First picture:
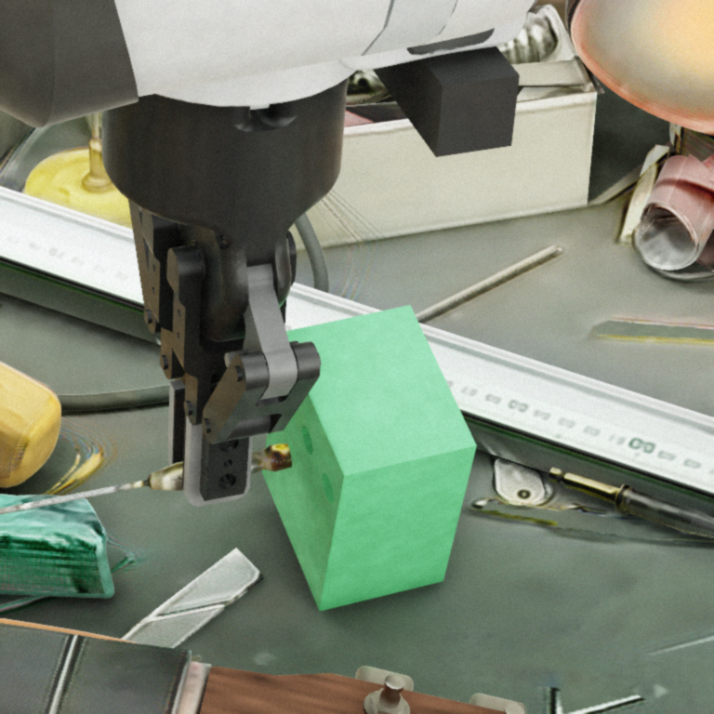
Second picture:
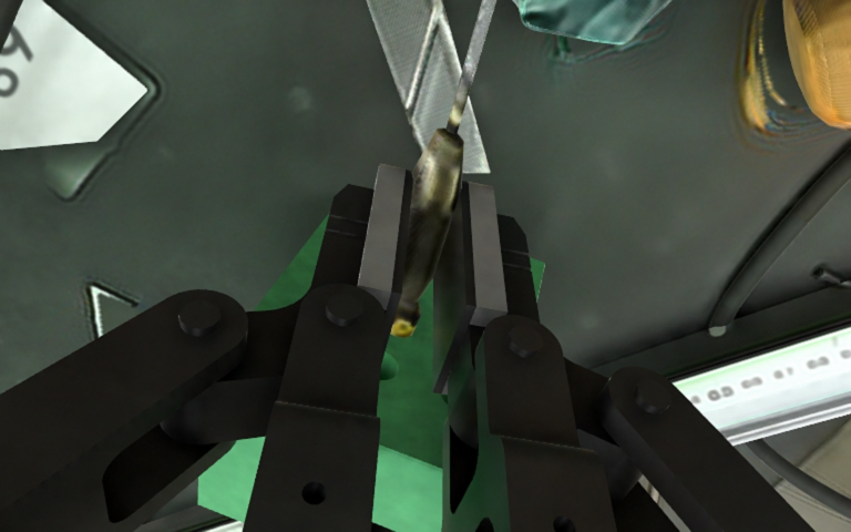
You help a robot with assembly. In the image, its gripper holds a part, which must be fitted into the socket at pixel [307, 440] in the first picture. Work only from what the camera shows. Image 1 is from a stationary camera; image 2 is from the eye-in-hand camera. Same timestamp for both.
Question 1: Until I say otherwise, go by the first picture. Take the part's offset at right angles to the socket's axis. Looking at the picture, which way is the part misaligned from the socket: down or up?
Down
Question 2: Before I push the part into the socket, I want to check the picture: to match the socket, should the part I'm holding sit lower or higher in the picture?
higher
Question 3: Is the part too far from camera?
Yes
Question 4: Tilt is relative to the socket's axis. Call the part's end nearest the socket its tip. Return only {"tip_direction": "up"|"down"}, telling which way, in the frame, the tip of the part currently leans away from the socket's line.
{"tip_direction": "down"}
